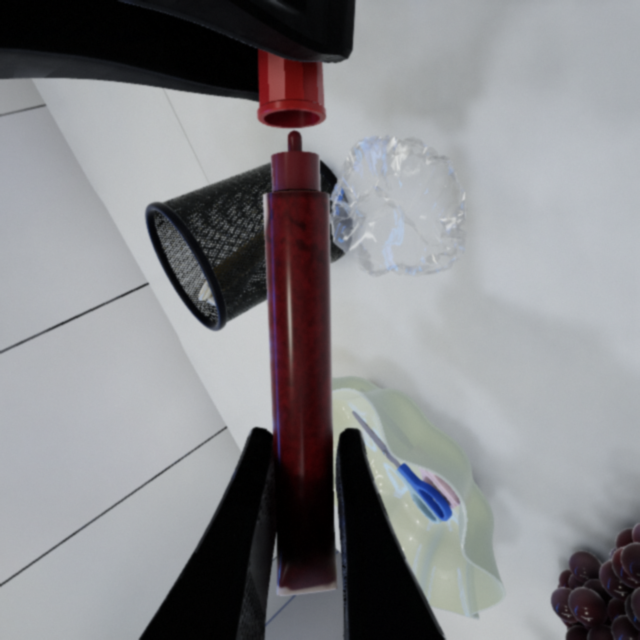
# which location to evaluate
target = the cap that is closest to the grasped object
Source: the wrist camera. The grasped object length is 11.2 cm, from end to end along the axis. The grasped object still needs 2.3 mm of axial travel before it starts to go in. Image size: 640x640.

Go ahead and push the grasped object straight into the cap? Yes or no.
Yes. It's lined up and straight, so push it straight in.
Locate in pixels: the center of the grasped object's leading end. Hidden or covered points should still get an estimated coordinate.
(294, 130)
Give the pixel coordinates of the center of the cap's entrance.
(292, 119)
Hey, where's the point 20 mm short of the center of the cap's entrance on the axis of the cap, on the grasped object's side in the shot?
(295, 216)
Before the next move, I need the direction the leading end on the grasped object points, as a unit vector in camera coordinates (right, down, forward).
[-0.02, -0.99, -0.17]
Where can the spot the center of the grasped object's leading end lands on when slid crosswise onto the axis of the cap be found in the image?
(292, 130)
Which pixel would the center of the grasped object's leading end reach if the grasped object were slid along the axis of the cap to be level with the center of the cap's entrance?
(294, 119)
